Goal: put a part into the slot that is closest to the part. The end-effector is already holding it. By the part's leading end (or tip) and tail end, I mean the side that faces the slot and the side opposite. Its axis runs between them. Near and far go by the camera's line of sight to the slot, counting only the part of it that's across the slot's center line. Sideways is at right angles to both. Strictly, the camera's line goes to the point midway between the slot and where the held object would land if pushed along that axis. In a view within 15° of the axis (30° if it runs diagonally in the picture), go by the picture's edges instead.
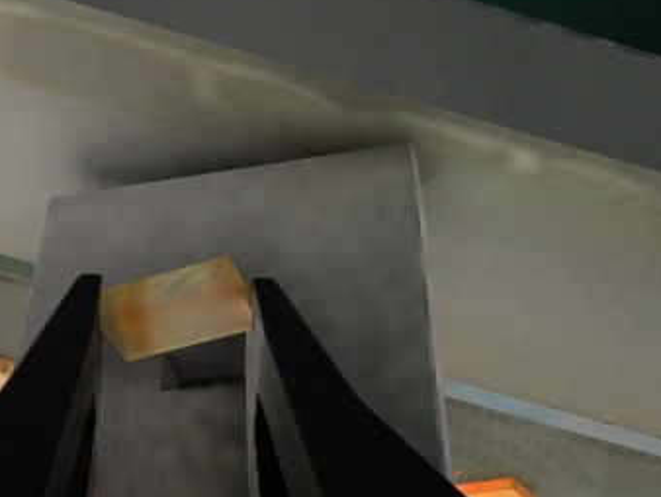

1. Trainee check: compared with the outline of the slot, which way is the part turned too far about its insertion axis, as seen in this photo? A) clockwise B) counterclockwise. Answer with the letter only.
B
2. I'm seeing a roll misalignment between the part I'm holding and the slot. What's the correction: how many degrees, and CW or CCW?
6° CW
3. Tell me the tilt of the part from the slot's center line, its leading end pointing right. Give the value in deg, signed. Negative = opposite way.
4
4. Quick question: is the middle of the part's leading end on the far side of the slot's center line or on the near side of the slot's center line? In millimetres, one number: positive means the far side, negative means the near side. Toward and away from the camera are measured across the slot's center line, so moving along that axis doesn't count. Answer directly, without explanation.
-0.6
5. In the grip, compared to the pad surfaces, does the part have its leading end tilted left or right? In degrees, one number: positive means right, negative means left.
23
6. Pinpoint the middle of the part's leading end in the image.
[192, 333]
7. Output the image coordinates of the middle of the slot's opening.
[233, 365]
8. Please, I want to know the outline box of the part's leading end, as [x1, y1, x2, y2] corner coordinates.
[126, 305, 261, 361]
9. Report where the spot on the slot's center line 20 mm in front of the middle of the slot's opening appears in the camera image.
[192, 287]
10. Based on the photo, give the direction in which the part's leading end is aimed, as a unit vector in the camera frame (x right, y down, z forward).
[0.33, 0.64, 0.69]
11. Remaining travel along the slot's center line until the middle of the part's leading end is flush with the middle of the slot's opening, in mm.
12.0 mm
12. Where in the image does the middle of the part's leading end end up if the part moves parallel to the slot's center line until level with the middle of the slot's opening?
[217, 378]
